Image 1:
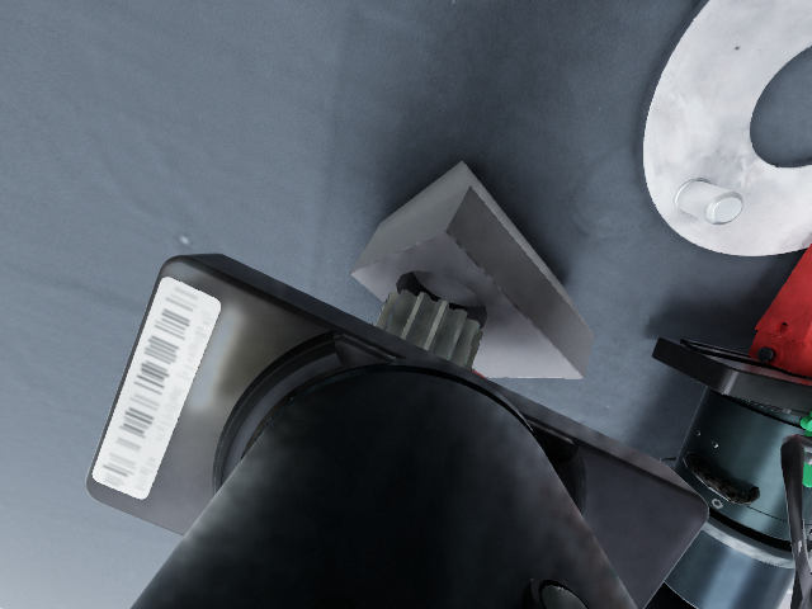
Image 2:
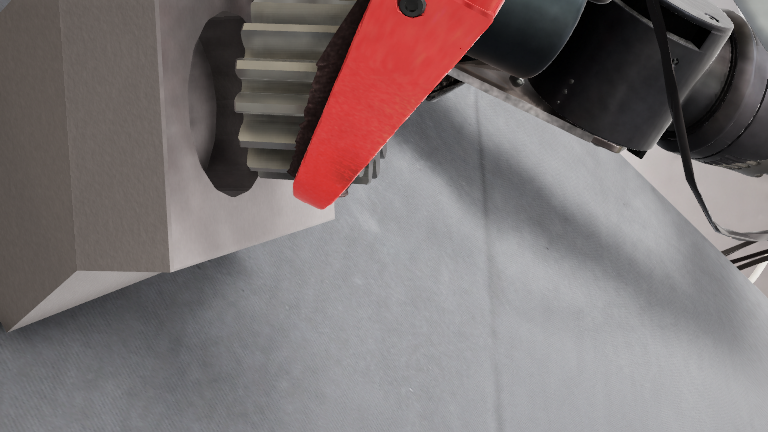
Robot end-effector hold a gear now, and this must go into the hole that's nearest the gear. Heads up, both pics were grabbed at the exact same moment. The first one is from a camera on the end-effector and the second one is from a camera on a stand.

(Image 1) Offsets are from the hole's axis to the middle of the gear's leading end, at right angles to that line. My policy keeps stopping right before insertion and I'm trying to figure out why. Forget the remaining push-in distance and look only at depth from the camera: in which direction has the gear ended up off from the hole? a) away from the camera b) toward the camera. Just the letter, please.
b

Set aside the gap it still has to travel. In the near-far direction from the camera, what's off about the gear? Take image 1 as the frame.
It's too near the camera.

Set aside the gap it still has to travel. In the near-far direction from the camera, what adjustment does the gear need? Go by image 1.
Move it farther from the camera.

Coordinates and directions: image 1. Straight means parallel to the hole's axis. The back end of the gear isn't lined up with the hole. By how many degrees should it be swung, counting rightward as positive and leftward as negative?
-3°

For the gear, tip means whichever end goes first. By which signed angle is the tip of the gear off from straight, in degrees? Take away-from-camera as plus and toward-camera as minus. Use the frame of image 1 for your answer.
-7°

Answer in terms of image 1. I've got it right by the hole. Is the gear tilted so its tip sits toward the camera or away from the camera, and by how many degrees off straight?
Tip toward the camera, 7°

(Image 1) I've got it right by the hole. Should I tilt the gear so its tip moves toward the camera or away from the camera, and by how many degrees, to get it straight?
Tip away from the camera, 7°
